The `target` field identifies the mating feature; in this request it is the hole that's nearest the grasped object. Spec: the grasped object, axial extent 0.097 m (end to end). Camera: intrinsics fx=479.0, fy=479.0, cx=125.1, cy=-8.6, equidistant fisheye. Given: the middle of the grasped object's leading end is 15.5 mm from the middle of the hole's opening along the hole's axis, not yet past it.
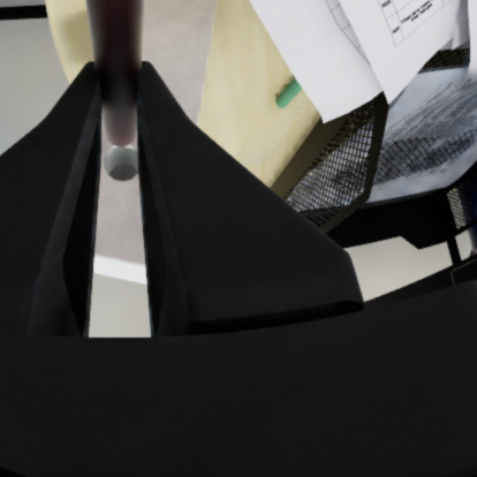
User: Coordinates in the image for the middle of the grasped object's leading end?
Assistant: (121,130)
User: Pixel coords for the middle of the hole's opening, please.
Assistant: (122,161)
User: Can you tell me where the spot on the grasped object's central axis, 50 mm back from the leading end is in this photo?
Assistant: (118,61)
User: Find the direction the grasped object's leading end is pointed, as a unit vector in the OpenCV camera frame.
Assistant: [0.01, 0.57, 0.82]
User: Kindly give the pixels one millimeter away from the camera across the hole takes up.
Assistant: 2.6
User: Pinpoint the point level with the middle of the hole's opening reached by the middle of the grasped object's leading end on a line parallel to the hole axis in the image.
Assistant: (123,150)
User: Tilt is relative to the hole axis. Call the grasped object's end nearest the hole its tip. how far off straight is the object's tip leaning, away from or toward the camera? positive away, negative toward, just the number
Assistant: +9°
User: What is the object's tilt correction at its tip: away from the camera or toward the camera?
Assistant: The tip needs 9° toward the camera.
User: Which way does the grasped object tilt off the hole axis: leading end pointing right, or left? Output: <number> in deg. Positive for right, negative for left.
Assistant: -1
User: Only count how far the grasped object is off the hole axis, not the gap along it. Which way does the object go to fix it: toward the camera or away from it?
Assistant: Toward the camera, 4 mm.
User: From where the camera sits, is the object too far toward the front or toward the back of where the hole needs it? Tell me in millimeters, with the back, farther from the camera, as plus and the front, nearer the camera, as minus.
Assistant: +4 mm
